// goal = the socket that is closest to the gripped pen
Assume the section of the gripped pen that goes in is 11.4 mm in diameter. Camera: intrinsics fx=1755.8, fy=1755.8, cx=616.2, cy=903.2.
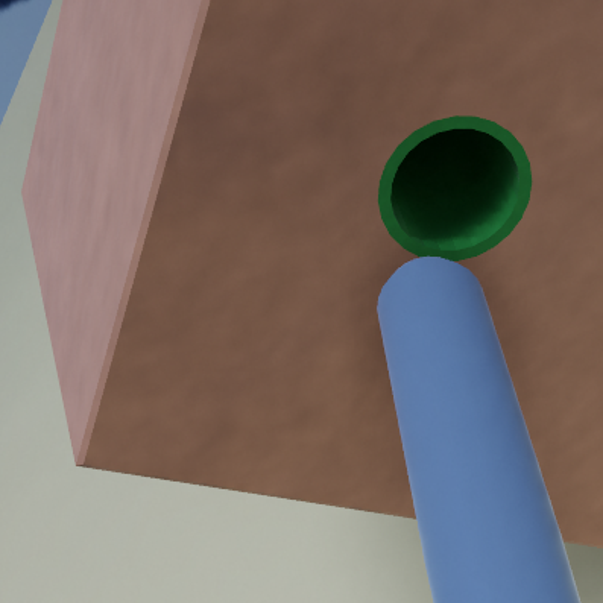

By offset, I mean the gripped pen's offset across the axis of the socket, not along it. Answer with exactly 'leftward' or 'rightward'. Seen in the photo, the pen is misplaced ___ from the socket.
leftward
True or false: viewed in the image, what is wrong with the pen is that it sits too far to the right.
False
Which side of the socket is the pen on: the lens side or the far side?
the lens side
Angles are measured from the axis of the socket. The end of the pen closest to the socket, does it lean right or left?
It leans right.
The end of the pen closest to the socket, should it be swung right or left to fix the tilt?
It should be swung left.
